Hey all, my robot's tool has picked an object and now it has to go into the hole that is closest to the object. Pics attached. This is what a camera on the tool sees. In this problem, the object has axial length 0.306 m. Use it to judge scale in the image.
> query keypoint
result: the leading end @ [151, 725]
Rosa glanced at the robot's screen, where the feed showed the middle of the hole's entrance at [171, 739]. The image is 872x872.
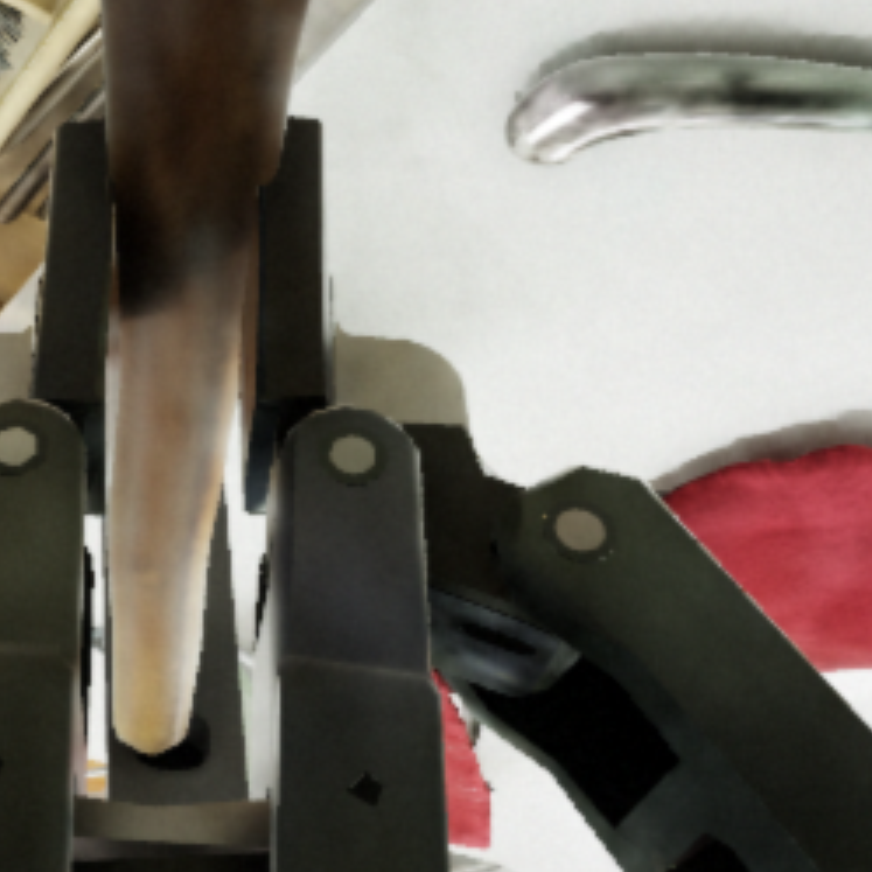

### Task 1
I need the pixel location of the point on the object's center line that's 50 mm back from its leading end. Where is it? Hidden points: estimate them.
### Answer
[157, 634]

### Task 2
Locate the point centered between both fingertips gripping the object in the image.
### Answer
[188, 182]

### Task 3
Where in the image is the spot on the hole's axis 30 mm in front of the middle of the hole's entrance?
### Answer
[178, 687]

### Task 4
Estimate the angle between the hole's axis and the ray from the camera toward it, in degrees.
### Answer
20 degrees

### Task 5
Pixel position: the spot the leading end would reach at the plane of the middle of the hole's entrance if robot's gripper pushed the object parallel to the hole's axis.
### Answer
[151, 725]

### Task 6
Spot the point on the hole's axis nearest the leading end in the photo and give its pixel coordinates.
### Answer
[171, 739]

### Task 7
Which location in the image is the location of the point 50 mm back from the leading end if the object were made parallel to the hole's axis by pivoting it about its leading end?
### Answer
[159, 629]

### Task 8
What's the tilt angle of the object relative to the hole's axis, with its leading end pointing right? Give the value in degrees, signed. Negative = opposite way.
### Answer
0

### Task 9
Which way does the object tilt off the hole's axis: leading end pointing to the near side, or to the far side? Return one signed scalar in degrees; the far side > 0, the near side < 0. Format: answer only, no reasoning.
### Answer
1

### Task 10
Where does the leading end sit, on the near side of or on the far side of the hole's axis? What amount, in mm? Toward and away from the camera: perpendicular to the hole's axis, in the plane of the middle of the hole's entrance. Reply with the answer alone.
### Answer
far side, 2.6 mm

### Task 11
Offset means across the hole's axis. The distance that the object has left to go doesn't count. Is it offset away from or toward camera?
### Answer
Away
